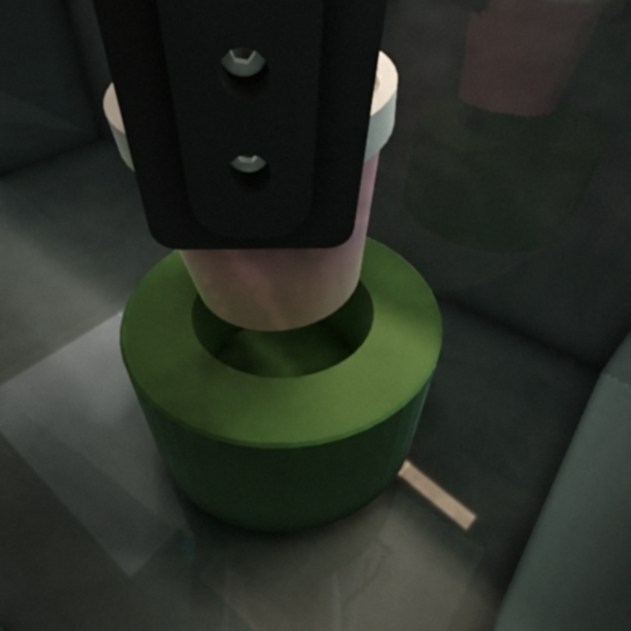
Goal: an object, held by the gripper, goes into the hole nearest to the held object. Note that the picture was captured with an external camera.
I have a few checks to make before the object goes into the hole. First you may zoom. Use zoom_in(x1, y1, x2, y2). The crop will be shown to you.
zoom_in(70, 80, 450, 460)
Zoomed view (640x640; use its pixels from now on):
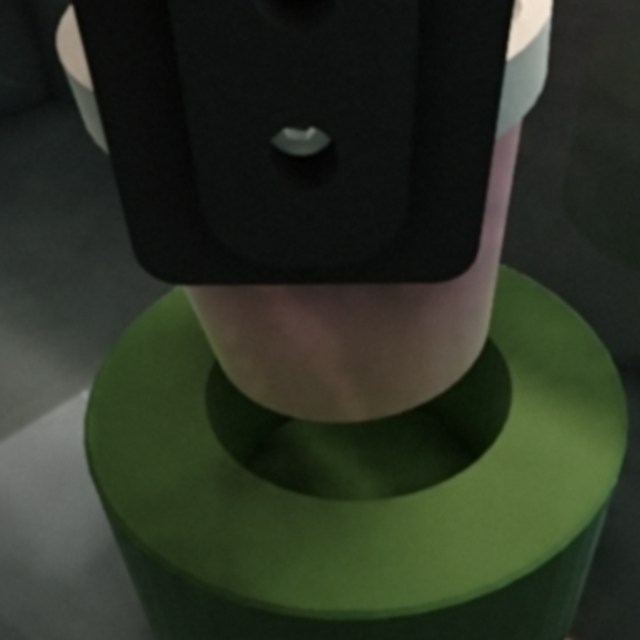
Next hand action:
Tilt the object's top 4° to the right and 4° away from the viewer, pivoting on its bottom. Move the object 1.0 mm to the right and 4.7 mm toward the viewer. Then push it straight in.
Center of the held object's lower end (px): [351, 318]
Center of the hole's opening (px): [360, 380]
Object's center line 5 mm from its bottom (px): [348, 294]
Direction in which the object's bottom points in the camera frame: [0.05, 0.67, 0.74]
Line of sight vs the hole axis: 47°
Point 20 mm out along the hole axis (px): [357, 282]
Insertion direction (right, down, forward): [-0.02, 0.72, 0.70]
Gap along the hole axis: 9.5 mm
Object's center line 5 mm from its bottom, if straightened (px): [350, 293]
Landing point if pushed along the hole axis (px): [353, 362]
